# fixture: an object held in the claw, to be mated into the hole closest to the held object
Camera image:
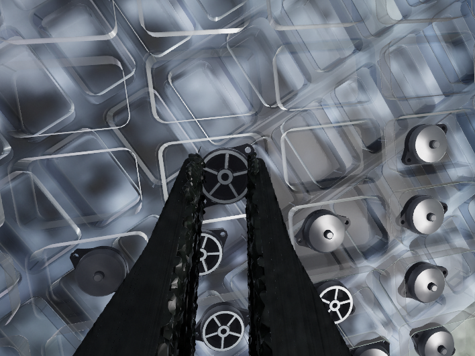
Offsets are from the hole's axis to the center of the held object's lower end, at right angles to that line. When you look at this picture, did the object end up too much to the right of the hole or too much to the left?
right
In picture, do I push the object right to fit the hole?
No
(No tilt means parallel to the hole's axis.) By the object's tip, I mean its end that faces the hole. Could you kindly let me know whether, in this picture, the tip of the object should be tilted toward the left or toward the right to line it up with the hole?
The tip should be tilted toward the left.
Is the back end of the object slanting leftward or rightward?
It slants leftward.
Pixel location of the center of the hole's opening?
(215, 170)
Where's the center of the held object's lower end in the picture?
(225, 175)
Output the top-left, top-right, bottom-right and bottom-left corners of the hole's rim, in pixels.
(155, 142), (264, 130), (271, 196), (165, 212)
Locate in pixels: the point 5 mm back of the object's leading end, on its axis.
(225, 176)
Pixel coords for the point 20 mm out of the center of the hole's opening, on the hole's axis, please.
(221, 176)
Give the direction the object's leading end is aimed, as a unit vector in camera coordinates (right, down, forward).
[-0.03, -0.06, 1.00]
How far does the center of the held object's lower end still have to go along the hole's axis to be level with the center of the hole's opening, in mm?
Can't tell exactly when looking along the axis: about 6 to 20 mm. A look from the side would help.
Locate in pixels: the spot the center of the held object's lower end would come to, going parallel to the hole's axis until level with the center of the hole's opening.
(221, 171)
